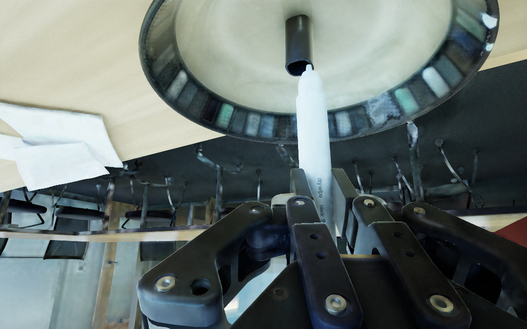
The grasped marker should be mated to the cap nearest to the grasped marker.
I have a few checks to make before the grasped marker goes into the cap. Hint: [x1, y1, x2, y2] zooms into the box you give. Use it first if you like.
[270, 20, 370, 120]
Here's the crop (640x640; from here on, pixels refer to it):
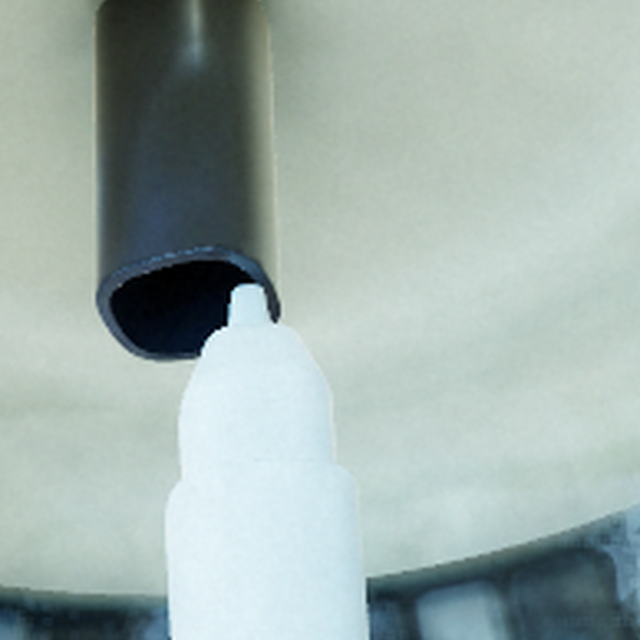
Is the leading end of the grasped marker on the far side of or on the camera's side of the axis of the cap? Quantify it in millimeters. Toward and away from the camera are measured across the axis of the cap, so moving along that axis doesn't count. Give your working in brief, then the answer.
Leading end at (246, 289), cap at (188, 308)
Gap along the axis ≈ 0.4 mm
Pushed straight in, it lands at (246, 286)
Its miss has a component of 17.2 px towards the camera
Scale that way ≈ 5.92 px/mm
Offset = 17.2 / 5.92 = 2.9 mm
Answer: 2.9 mm to the camera's side
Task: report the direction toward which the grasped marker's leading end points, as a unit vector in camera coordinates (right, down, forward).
[0.00, -0.95, 0.32]
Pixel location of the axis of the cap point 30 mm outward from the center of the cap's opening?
(197, 573)
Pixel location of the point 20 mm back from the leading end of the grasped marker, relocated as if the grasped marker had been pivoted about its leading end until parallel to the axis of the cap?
(254, 465)
